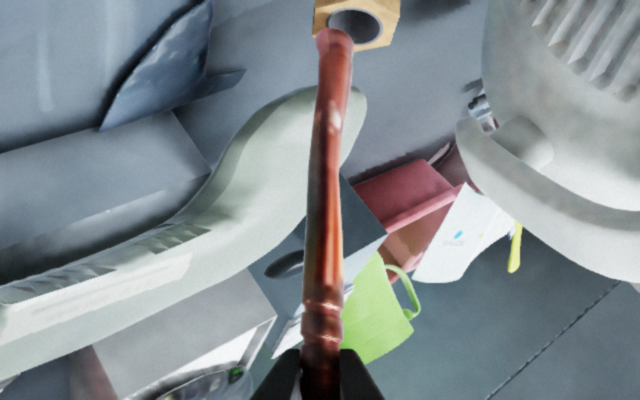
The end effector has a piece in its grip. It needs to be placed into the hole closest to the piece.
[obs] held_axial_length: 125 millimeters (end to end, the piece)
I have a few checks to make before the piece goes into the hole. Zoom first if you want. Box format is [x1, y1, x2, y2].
[230, 0, 440, 210]
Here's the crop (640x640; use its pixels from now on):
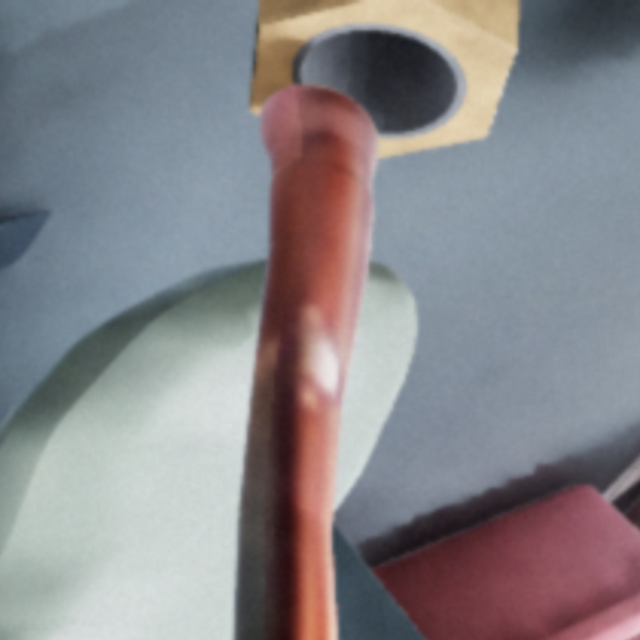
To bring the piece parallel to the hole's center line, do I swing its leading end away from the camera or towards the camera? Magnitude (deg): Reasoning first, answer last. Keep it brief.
If it were straight, the piece would be seen about 56° from end-on
It's seen about 52° from end-on
Its rear end leans 56 - 52 = 4° towards the camera, so its leading end points away from the camera
=> 4° towards
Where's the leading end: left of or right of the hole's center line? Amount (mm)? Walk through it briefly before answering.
Leading end at (318, 118), hole at (377, 84)
Gap along the axis ≈ 3.6 mm
Pushed straight in, it lands at (321, 82)
Its miss has a component of 56.0 px left
Scale that way ≈ 11.7 px/mm
Offset = 56.0 / 11.7 = 4.8 mm
=> 4.8 mm left
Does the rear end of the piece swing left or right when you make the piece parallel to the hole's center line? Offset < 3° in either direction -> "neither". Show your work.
Leading end at (318, 118)
30 mm back along its center line: (305, 432)
If it were straight, that would be at (293, 445)
The difference has a component of 11.1 px right
At about 12.67 px/mm, that's 11.1 / 12.67 = 0.9 mm
Its rear end leans asin(0.9 / 30) = 2° that way, so its leading end points left
=> neither
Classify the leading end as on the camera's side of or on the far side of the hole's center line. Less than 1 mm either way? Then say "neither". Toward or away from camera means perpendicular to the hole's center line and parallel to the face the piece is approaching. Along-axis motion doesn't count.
neither
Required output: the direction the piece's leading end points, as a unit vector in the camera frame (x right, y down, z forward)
[0.05, -0.93, 0.37]
